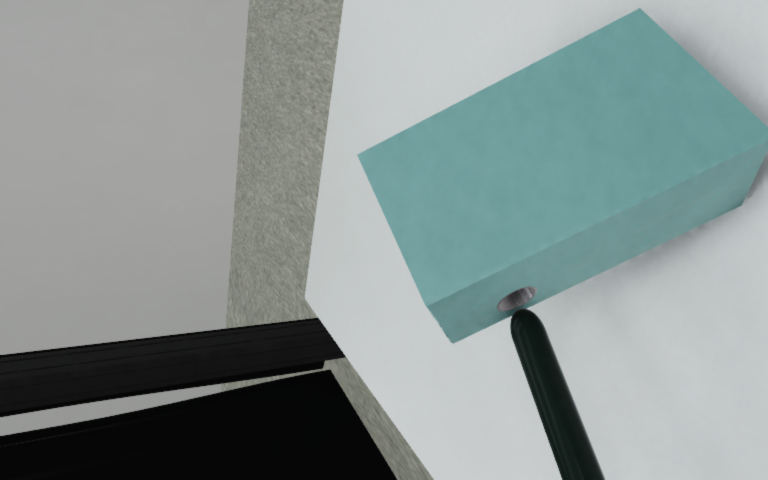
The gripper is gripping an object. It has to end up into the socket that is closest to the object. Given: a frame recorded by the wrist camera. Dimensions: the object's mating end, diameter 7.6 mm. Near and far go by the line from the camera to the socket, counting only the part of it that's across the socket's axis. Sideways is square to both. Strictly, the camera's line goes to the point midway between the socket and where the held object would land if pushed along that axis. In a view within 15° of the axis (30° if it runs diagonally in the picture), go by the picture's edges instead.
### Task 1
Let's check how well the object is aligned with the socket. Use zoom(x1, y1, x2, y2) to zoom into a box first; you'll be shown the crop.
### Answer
zoom(440, 260, 610, 430)
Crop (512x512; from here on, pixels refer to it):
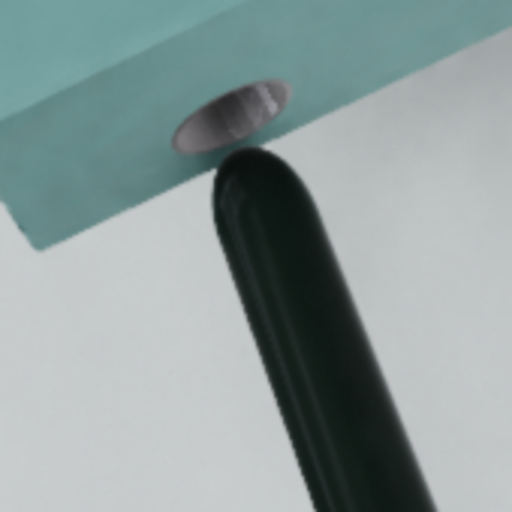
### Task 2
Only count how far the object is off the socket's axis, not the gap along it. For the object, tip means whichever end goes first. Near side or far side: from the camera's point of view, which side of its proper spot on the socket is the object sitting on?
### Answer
Far side
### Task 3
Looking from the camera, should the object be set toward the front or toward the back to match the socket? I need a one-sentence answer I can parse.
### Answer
It should be set toward the front.
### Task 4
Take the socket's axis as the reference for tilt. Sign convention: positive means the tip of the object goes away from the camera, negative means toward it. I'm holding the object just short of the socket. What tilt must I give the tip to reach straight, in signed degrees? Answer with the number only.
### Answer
-5
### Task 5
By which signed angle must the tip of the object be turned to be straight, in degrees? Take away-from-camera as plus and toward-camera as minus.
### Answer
-5°
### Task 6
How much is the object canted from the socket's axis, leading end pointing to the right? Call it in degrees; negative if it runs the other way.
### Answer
8
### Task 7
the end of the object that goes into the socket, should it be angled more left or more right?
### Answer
left
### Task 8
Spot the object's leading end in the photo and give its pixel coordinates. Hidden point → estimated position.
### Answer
(240, 150)
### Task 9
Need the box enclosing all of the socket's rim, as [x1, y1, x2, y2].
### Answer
[177, 83, 287, 151]
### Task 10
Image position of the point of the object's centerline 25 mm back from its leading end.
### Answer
(362, 474)
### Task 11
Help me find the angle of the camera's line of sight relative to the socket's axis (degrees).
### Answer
69°
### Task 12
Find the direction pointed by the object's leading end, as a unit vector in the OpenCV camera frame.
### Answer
[-0.19, -0.79, 0.58]
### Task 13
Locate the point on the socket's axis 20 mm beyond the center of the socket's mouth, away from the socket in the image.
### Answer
(372, 366)
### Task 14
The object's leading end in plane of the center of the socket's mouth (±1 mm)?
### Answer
yes
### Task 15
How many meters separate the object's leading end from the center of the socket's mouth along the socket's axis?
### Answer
0.0006 m
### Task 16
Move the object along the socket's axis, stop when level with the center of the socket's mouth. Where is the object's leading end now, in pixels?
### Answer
(236, 143)
